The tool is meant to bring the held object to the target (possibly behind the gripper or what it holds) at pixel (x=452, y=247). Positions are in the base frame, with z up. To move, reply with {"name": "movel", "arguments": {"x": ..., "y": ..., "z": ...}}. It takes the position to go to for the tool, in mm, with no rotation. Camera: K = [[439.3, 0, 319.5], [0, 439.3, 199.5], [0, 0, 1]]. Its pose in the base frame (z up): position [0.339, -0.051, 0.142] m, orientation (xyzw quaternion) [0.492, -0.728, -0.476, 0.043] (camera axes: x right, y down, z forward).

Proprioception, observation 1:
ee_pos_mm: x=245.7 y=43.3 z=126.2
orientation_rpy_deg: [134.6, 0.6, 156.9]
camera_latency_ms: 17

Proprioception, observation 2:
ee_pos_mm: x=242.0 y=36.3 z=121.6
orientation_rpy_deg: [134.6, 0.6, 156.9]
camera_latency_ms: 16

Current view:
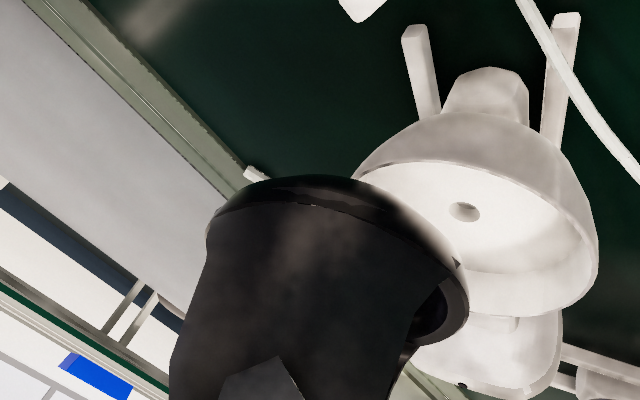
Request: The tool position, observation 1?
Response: x=245.7 y=43.3 z=126.2
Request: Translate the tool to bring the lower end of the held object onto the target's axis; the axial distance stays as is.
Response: {"name": "movel", "arguments": {"x": 214.6, "y": 11.8, "z": 121.6}}
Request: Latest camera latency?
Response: 16 ms
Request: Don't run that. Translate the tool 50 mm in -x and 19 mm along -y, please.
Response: {"name": "movel", "arguments": {"x": 192.0, "y": 17.3, "z": 121.6}}
